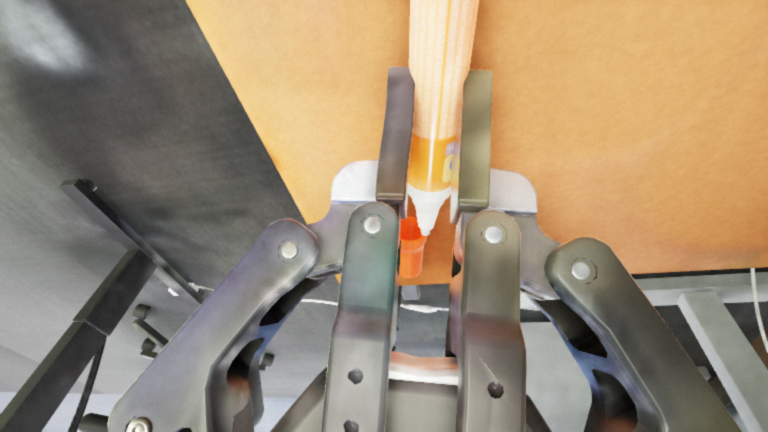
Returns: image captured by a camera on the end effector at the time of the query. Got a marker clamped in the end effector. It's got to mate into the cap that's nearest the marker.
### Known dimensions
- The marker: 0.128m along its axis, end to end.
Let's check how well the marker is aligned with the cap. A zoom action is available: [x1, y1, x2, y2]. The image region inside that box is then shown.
[370, 140, 500, 270]
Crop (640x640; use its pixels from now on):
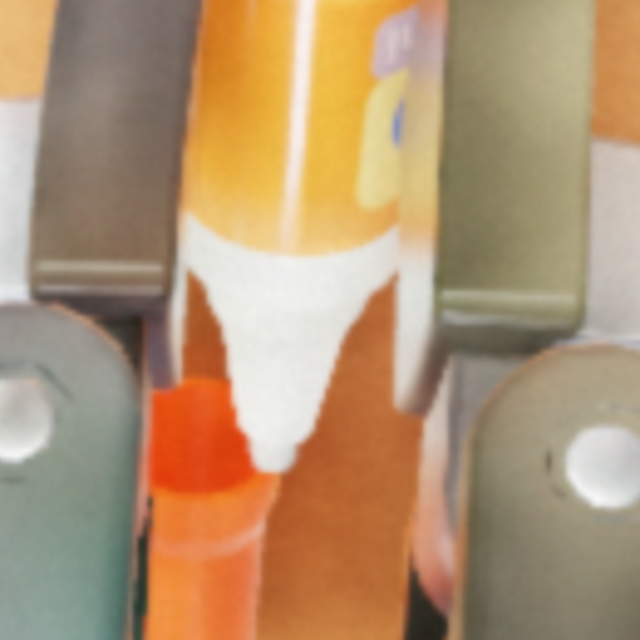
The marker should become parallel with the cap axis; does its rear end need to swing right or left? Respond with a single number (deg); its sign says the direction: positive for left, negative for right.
+1
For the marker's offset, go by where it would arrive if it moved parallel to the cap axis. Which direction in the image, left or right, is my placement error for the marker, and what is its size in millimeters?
Right, 6.2 mm
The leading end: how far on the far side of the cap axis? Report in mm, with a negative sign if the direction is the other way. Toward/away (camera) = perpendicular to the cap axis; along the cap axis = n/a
-6.1
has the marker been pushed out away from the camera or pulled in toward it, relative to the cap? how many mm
pulled in toward the camera, 6.1 mm
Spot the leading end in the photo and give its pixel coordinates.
(272, 461)
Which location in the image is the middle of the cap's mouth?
(197, 438)
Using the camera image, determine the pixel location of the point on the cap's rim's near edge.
(193, 494)
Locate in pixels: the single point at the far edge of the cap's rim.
(200, 385)
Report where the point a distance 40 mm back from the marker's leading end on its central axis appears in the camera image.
(305, 44)
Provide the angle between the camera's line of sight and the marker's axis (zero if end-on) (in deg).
42 deg
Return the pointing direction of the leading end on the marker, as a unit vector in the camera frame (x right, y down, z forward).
[0.03, 0.70, 0.71]
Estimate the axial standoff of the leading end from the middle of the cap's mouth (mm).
4.1 mm
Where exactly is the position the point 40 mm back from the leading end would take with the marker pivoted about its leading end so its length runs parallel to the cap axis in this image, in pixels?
(299, 40)
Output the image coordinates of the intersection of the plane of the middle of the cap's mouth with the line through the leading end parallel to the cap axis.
(269, 495)
